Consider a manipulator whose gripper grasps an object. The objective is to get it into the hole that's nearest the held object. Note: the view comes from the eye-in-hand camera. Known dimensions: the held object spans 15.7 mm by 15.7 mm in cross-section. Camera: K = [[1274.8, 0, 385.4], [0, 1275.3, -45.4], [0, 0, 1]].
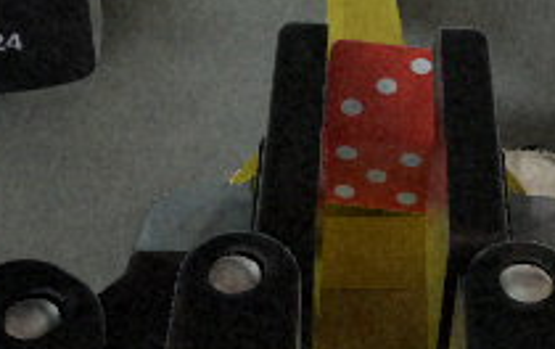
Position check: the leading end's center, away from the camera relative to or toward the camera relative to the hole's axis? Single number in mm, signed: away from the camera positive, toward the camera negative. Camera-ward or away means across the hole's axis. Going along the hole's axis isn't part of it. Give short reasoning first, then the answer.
Leading end at x=381, y=163, hole at x=378, y=226
Gap along the axis ≈ 9.4 mm
Pushed straight in, it lands at x=377, y=213
Its miss has a component of 13.1 px away from the camera
Scale that way ≈ 5.6 px/mm
Offset = 13.1 / 5.6 = 2.3 mm
Answer: +2.3
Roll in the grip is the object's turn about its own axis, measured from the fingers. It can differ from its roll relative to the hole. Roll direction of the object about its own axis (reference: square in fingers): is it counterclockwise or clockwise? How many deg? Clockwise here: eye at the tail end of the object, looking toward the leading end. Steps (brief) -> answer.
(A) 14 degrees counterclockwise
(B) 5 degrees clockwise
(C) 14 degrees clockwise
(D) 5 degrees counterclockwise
Across its leading end, its midline runs from x=322, y=156 to x=440, y=170
Square in the fingers, that would run from x=321, y=161 to x=440, y=166
So it's rolled about 5° clockwise
Answer: B
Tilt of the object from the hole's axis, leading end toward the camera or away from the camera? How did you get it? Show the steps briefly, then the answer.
If it were straight, the object would be seen about 45° from end-on
It's seen about 37° from end-on
Its tail end leans 45 - 37 = 8° toward the camera, so its leading end points away from the camera
Answer: Away
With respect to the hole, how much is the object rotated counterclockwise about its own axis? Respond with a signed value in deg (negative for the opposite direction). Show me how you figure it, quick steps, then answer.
Across its leading end, its midline runs from x=322, y=156 to x=440, y=170
Matched to the hole, that would run from x=321, y=164 to x=440, y=162
So it's rolled about 9° clockwise
Answer: -9
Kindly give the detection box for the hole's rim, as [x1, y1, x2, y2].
[301, 170, 462, 288]
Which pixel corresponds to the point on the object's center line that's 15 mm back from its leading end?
x=386, y=89
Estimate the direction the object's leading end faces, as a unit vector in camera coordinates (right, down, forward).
[-0.05, 0.72, 0.69]
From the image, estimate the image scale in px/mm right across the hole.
7.5
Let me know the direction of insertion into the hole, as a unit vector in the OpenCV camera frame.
[-0.05, 0.81, 0.59]
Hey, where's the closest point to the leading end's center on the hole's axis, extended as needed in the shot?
x=381, y=176
